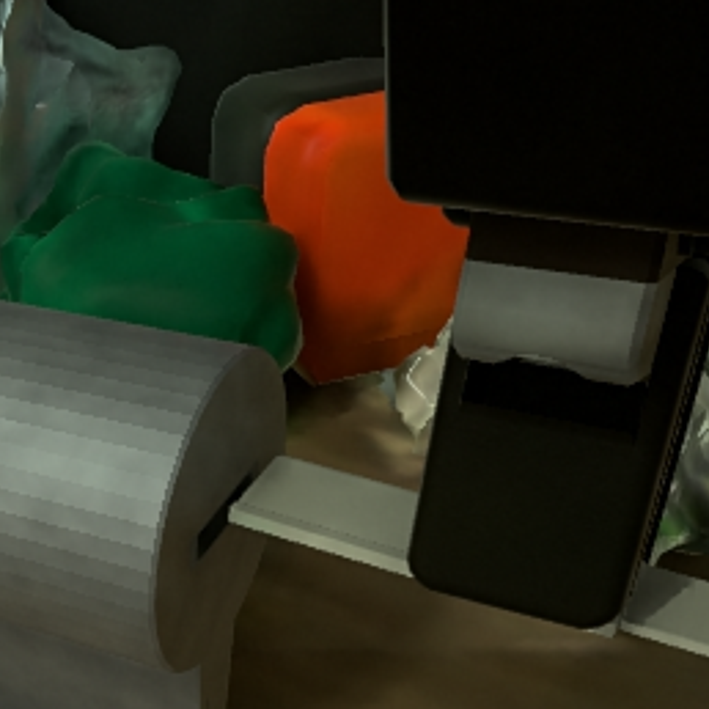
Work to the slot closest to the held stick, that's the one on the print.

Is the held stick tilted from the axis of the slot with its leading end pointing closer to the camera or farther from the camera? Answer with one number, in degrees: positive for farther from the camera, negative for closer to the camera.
-1
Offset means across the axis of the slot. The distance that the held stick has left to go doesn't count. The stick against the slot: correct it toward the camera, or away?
away
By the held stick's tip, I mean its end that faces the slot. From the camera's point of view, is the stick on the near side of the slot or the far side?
The near side.
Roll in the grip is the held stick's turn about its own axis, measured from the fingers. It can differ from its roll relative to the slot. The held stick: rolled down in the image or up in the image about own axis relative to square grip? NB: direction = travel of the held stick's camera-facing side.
down
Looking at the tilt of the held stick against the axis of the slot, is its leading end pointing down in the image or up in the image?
up
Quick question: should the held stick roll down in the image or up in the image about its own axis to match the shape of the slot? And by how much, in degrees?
down, 2 degrees
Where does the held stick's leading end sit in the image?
(253, 486)
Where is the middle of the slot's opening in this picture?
(225, 514)
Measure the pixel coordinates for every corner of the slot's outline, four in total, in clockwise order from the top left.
(252, 466), (251, 494), (196, 564), (197, 535)
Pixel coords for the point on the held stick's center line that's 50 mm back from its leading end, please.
(697, 615)
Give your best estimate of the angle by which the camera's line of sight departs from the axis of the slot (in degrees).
72 degrees
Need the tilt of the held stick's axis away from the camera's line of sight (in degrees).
74 degrees
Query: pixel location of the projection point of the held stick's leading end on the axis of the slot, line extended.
(249, 520)
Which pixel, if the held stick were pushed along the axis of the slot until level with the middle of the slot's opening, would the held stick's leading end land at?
(229, 480)
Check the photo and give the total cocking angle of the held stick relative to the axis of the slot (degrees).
3 degrees
